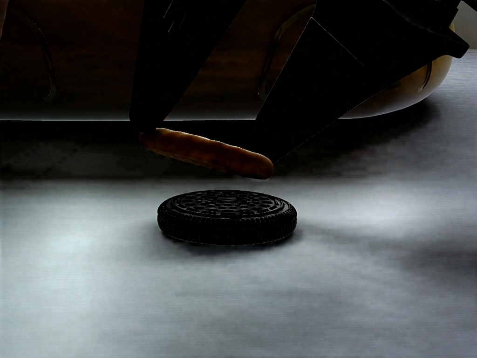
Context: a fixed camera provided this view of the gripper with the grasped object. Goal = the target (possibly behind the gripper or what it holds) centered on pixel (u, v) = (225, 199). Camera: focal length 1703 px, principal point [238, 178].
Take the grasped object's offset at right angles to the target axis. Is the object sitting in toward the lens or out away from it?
out
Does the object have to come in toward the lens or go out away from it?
in
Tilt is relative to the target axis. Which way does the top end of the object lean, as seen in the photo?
Right
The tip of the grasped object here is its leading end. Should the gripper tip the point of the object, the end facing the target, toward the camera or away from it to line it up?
Away from it
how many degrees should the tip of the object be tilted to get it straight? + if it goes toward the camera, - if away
-15.1°
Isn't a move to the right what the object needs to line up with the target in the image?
Yes
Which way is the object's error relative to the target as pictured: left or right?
Left
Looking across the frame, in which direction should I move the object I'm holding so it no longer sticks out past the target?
To the right.
